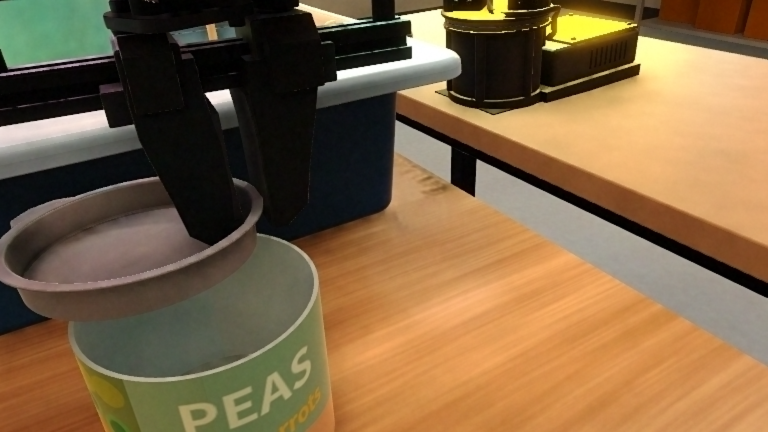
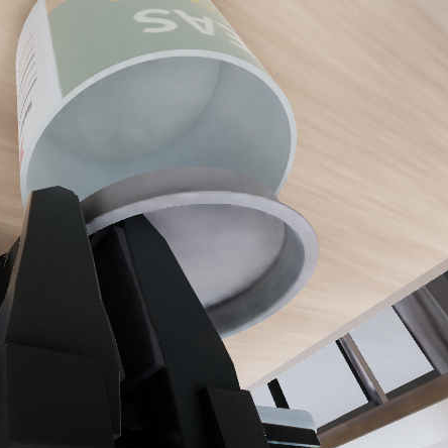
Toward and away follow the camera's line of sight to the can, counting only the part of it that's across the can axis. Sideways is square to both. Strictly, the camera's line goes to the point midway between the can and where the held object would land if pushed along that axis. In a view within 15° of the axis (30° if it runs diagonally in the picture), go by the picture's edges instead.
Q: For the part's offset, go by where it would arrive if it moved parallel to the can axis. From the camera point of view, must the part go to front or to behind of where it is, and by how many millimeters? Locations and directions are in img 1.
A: To front, 13.3 mm
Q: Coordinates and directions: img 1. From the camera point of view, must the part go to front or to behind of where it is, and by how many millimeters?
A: To front, 13.3 mm
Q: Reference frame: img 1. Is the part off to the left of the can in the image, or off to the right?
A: It's off to the left.
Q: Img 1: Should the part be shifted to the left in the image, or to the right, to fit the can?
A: It should be shifted to the right.
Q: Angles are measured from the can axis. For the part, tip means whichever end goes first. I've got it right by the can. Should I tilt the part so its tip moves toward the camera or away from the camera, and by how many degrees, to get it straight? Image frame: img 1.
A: Tip away from the camera, 4.5°
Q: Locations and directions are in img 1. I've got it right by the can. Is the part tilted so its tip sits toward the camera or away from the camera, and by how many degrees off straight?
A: Tip toward the camera, 4.5°
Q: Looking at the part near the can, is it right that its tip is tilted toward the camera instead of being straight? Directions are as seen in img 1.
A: Yes
